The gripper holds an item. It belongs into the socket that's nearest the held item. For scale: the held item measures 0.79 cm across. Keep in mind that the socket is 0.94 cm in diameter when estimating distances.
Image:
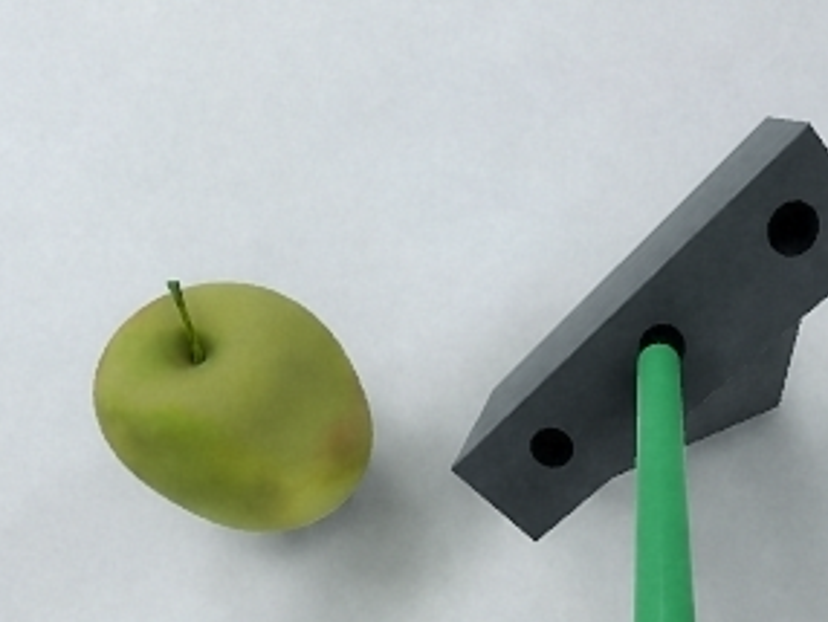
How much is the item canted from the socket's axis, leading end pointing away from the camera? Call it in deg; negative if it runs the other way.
-12

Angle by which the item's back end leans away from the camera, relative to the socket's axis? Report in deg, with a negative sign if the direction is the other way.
+12
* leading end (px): (658, 362)
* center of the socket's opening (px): (662, 348)
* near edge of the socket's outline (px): (661, 324)
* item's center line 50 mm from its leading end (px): (662, 540)
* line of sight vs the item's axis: 29°
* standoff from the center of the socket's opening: 6 mm
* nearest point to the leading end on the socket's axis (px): (662, 358)
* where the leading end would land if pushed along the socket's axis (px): (658, 352)
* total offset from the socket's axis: 1 mm
